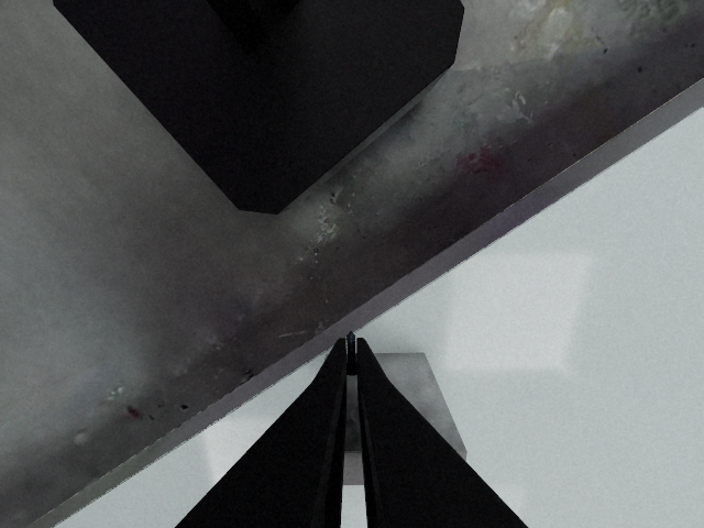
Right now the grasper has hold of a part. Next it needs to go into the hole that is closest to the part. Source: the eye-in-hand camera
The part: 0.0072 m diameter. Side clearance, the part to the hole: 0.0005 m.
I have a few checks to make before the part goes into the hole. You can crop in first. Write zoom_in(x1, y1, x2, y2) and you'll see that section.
zoom_in(270, 280, 420, 430)
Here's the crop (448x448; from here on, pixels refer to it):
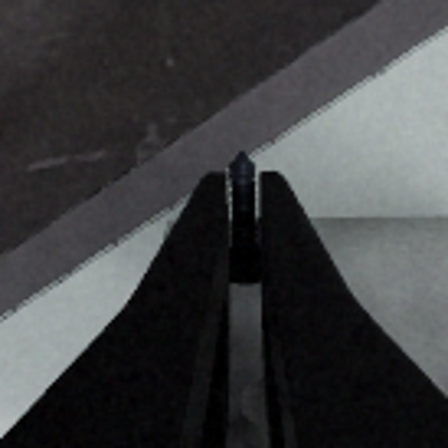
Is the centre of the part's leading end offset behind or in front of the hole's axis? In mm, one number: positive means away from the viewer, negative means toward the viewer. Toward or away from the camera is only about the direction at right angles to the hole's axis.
+3.6
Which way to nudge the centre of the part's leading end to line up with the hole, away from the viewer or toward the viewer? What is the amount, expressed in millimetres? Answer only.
3.6 mm toward
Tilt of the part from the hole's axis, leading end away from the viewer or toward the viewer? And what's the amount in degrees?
4° away
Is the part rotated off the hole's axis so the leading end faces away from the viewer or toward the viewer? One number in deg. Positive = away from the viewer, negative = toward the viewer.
+4
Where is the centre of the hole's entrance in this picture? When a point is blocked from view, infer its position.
(268, 401)
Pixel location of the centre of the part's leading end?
(245, 265)
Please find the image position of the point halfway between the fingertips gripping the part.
(243, 207)
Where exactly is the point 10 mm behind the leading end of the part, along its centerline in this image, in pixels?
(243, 206)
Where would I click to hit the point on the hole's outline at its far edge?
(267, 377)
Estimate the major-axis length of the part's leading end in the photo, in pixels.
52
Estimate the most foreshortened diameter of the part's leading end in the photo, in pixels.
38
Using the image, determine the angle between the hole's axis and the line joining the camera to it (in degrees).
43
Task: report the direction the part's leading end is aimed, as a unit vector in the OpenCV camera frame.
[0.02, 0.93, 0.36]
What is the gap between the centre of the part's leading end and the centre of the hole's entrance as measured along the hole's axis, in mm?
19.7
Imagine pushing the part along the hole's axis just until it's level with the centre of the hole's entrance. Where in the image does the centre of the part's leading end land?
(247, 380)
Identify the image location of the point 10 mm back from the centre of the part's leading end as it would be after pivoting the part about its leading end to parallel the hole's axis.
(243, 202)
